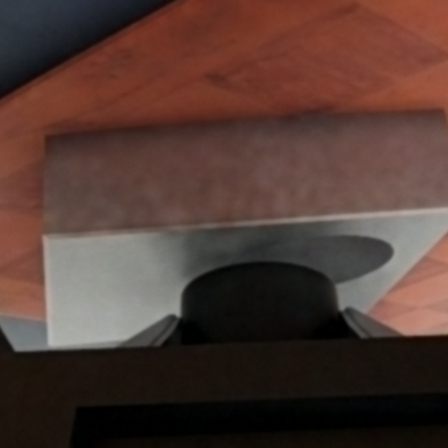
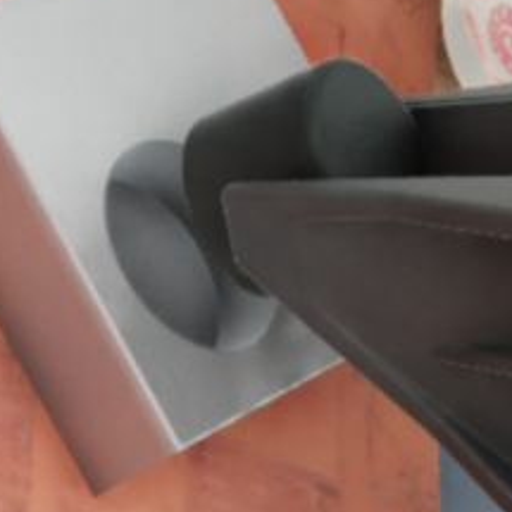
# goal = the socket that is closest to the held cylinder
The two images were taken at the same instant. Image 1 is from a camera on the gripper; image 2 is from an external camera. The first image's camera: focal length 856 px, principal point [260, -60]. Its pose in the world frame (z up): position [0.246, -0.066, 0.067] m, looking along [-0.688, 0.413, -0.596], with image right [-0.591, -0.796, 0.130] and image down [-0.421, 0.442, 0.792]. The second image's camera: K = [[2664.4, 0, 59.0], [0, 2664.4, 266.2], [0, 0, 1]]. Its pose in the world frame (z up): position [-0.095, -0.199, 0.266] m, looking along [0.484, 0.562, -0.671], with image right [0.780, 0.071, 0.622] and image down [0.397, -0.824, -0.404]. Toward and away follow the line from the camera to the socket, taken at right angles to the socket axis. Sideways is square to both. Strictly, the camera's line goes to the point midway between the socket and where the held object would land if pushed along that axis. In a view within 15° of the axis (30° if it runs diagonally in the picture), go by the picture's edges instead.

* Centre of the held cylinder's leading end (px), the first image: [259, 295]
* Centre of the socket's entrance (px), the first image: [306, 266]
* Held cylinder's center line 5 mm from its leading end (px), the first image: [260, 323]
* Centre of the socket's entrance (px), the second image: [193, 243]
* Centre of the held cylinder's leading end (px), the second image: [243, 206]
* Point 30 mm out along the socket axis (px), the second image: [337, 153]
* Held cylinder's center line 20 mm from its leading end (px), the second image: [353, 159]
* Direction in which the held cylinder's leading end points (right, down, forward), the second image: [-0.74, 0.32, 0.59]
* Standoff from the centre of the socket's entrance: 4.0 mm
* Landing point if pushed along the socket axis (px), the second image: [224, 217]
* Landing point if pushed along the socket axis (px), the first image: [256, 273]
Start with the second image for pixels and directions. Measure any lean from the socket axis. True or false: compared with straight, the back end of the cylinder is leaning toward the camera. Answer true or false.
false
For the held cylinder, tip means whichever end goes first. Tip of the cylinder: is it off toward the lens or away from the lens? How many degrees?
Toward the lens, 6°
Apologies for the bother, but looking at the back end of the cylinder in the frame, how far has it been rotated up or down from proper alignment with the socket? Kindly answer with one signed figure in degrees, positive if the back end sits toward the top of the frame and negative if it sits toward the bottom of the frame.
-8°
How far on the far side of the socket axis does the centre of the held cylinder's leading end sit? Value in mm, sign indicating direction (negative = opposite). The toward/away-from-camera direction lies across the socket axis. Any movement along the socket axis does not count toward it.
+9.3
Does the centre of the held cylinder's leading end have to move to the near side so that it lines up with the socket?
Yes
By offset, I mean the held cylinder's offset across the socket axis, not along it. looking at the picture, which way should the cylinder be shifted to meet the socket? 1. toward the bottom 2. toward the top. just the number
1
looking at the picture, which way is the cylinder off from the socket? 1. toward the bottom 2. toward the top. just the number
2
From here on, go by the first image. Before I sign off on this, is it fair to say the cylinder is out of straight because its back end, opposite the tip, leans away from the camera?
No
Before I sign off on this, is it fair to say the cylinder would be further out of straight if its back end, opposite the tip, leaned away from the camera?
No
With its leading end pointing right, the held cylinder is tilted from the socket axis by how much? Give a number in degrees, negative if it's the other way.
+5
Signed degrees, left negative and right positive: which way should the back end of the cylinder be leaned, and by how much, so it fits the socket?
+5°
